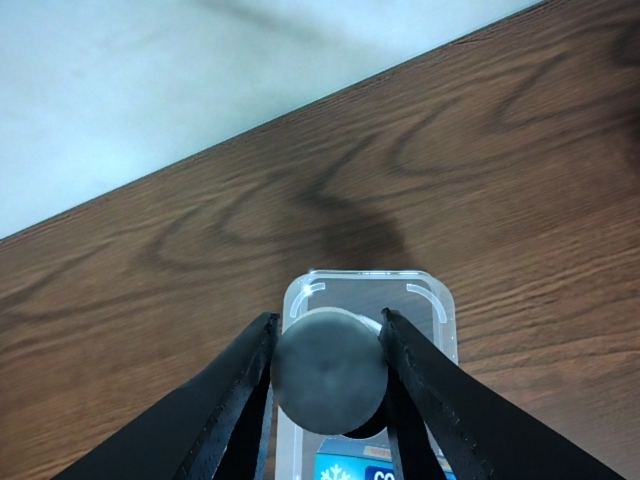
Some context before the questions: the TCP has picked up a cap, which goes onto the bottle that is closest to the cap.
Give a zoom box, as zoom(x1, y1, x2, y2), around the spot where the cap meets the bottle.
zoom(180, 190, 470, 480)
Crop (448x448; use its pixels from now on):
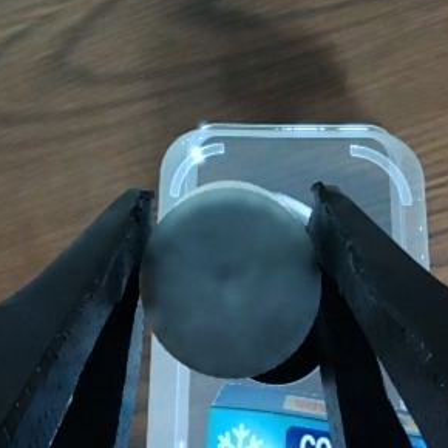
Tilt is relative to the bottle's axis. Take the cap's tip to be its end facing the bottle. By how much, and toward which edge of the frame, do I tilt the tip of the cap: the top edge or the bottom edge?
2° toward the bottom edge
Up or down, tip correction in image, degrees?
Down 2°
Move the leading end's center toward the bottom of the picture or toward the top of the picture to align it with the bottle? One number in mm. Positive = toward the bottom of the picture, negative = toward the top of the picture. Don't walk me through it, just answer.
11.9
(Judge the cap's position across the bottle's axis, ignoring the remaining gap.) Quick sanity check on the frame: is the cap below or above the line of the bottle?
Above
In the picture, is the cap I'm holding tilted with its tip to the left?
Yes
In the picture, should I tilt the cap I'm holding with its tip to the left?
No
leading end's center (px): (229, 261)
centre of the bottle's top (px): (270, 318)
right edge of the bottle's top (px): (335, 322)
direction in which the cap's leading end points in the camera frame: [0.03, 0.15, 0.99]
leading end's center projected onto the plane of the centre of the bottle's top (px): (234, 255)
